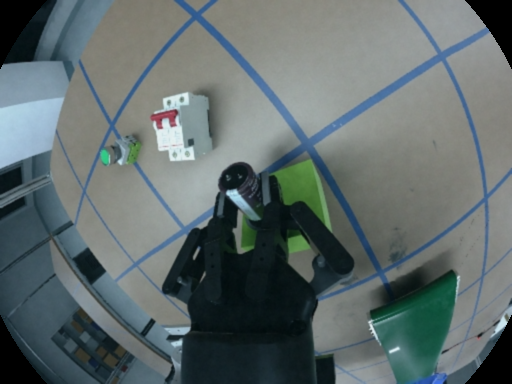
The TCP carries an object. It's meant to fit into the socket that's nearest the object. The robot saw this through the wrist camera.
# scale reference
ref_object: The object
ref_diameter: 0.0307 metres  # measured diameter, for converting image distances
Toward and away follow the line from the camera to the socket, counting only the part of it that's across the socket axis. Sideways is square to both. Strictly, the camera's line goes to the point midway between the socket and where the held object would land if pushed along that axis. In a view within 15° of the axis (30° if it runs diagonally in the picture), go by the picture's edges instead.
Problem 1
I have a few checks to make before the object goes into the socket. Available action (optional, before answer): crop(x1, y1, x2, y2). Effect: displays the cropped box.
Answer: crop(190, 160, 290, 260)
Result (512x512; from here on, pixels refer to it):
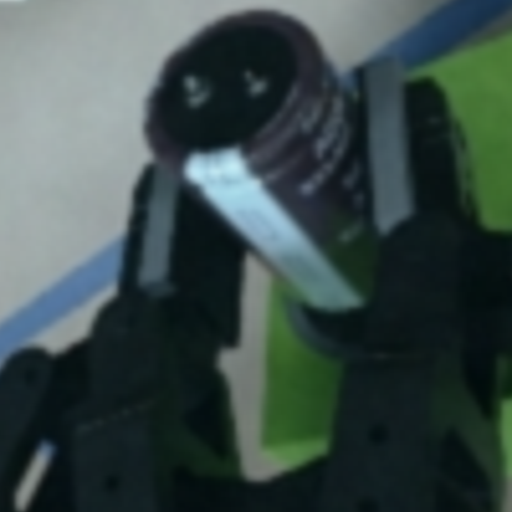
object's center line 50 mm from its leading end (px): (227, 87)
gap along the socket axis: 0.010 m
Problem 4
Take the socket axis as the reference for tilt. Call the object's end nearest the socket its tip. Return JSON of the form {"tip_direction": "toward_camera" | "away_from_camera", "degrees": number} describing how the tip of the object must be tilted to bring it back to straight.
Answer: {"tip_direction": "toward_camera", "degrees": 8}
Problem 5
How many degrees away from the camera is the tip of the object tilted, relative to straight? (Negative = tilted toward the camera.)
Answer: 8°
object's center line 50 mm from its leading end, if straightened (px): (188, 83)
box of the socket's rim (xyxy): [297, 183, 457, 344]
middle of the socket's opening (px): (374, 260)
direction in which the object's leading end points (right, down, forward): [0.37, 0.51, 0.78]
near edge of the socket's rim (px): (427, 310)
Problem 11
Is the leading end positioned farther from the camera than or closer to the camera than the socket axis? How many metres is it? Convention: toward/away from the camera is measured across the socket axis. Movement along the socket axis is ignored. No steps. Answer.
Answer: 0.000 m
